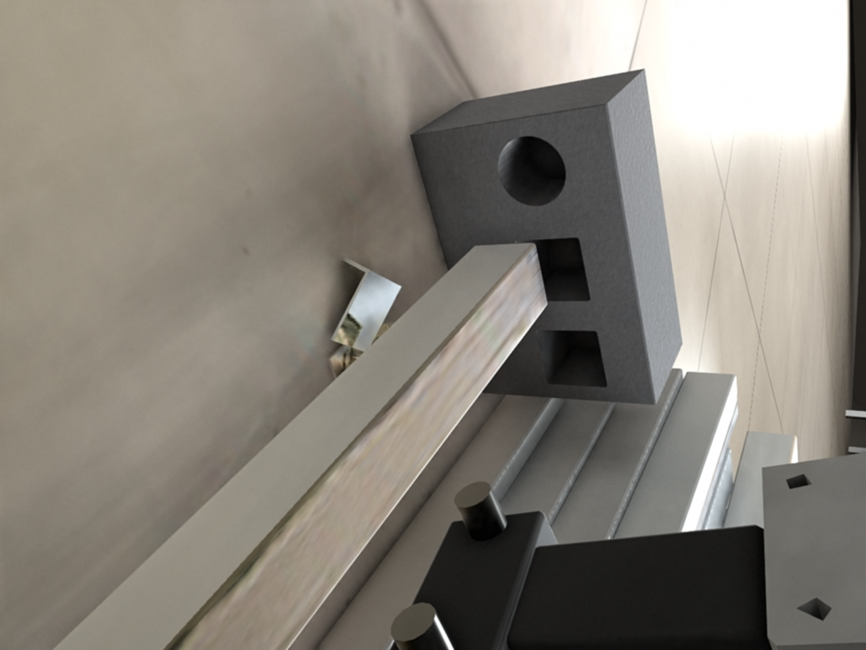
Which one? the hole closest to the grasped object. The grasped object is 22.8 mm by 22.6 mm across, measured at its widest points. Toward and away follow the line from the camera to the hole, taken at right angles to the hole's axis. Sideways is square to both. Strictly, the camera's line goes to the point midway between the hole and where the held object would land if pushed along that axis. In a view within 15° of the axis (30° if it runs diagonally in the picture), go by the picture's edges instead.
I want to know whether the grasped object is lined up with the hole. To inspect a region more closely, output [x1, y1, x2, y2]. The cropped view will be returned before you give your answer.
[380, 120, 690, 430]
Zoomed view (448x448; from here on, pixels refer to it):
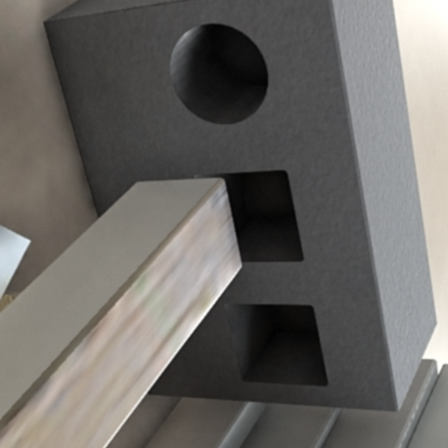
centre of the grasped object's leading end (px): (188, 225)
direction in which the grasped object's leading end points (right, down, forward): [0.47, -0.48, 0.74]
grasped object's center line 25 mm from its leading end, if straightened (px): (142, 277)
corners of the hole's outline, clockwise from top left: (193, 175), (286, 169), (304, 261), (214, 262)
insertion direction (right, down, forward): [0.47, -0.50, 0.73]
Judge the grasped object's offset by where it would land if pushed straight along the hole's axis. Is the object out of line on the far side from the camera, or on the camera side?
On the camera side, 6.9 mm.
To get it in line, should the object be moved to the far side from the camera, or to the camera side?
To the far side from the camera, 6.9 mm.
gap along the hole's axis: 28.1 mm
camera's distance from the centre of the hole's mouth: 27.3 cm
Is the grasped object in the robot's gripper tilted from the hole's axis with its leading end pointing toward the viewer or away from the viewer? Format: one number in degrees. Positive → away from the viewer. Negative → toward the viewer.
1.2
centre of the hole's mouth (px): (248, 218)
